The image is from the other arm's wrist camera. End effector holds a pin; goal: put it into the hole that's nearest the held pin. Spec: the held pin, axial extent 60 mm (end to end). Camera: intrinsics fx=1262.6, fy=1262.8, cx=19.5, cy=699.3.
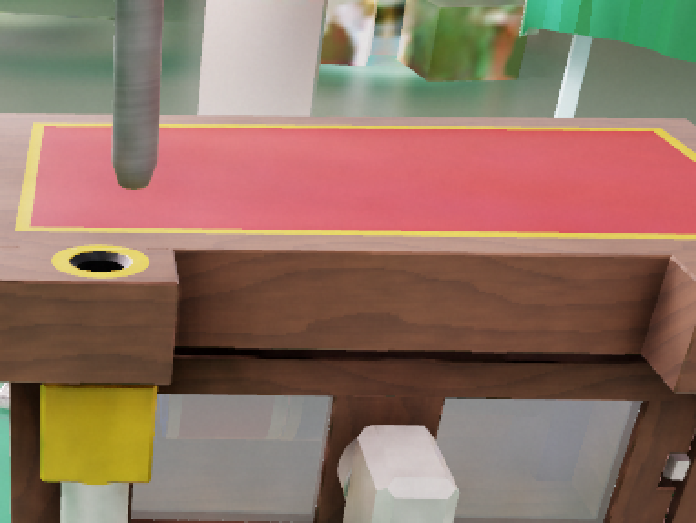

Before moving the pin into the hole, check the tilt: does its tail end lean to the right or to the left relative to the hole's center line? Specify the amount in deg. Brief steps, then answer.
Leading end at [133, 185]
20 mm back along its center line: [138, 16]
If it were straight, that would be at [142, 15]
The difference has a component of 3.3 px to the left
At about 8.2 px/mm, that's 3.3 / 8.2 = 0.4 mm
Its tail end leans asin(0.4 / 20) = 1° that way, so its leading end points to the right
=> left, 1°
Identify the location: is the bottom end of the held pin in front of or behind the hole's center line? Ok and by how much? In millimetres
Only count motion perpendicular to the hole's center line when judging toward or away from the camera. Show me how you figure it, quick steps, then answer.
Leading end at [133, 185], hole at [100, 261]
Gap along the axis ≈ 8.1 mm
Pushed straight in, it lands at [130, 247]
Its miss has a component of 14.0 px away from the viewer
Scale that way ≈ 2.47 px/mm
Offset = 14.0 / 2.47 = 5.7 mm
=> behind, 5.7 mm
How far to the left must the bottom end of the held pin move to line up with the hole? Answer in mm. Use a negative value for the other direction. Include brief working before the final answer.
Leading end at [133, 185], hole at [100, 261]
Gap along the axis ≈ 8.1 mm
Pushed straight in, it lands at [130, 247]
Its miss has a component of 30.0 px to the right
Scale that way ≈ 7.45 px/mm
Offset = 30.0 / 7.45 = 4.0 mm
=> 4.0
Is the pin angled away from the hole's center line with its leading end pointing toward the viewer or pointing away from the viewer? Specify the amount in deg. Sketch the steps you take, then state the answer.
If it were straight, the pin would be seen about 75° from end-on
It's seen about 73° from end-on
Its tail end leans 75 - 73 = 2° toward the viewer, so its leading end points away from the viewer
=> away, 2°
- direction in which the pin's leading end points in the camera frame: [0.03, 0.78, 0.62]
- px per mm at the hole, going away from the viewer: 2.5
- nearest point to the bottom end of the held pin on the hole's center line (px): [102, 197]
